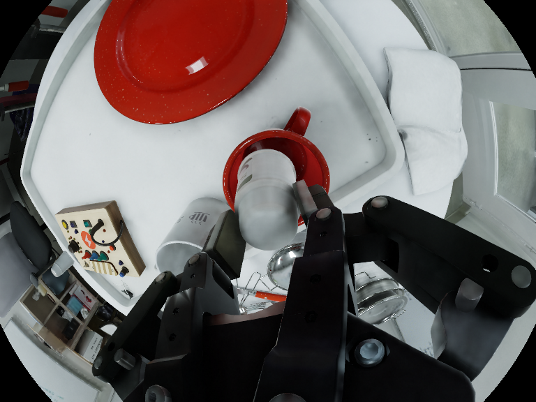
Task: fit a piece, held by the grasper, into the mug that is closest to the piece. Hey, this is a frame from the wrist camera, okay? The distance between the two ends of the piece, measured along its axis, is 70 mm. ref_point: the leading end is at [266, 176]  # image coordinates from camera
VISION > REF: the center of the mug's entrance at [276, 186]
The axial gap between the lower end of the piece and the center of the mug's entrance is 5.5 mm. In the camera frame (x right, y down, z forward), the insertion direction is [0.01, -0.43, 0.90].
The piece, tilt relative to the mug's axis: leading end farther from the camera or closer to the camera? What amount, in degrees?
5 degrees closer
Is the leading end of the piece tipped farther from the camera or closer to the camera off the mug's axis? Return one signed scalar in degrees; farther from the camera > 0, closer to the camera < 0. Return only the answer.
-5
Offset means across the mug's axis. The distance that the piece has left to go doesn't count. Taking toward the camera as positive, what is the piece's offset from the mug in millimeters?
10 mm
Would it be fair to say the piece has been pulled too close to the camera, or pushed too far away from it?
pulled
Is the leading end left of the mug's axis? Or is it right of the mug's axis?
Left
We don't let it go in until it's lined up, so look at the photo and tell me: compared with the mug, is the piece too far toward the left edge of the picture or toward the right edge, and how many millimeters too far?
Toward the left edge, 8 mm
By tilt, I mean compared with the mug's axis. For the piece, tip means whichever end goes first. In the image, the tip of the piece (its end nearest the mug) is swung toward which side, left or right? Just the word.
left
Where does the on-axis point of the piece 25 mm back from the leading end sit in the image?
[267, 190]
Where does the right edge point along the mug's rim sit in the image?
[325, 185]
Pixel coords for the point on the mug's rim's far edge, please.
[276, 228]
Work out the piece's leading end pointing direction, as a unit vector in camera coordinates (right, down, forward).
[-0.02, -0.50, 0.87]
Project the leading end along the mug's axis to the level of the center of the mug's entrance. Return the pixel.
[266, 174]
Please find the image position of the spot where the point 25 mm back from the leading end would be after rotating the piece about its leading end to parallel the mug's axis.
[266, 188]
